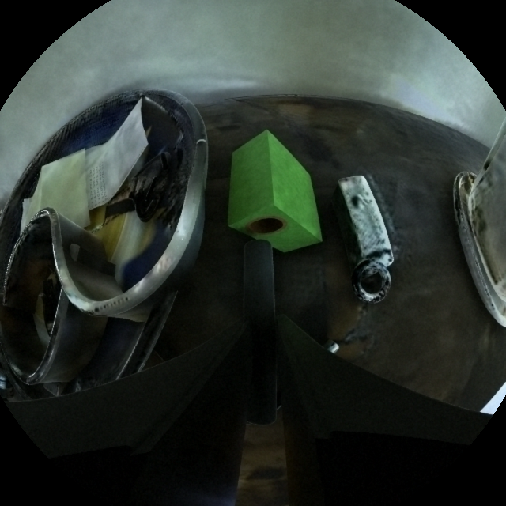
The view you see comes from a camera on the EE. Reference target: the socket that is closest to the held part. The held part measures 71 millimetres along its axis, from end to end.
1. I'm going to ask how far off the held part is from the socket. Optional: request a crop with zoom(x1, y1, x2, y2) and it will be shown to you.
zoom(150, 180, 350, 380)
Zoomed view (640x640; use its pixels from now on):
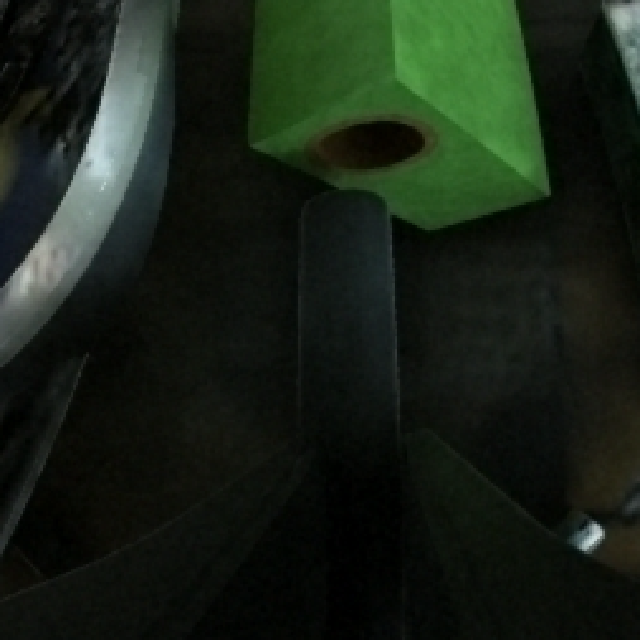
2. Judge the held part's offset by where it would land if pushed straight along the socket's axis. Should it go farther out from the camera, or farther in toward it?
Farther in toward the camera, 3 mm.
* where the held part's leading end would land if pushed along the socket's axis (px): [343, 158]
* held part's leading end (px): [344, 200]
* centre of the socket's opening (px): [370, 147]
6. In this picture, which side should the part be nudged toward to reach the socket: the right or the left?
It should be nudged toward the right.
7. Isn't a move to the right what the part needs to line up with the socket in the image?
Yes
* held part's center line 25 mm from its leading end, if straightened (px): [348, 400]
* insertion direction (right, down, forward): [-0.01, -0.94, 0.35]
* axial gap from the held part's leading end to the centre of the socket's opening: 6 mm
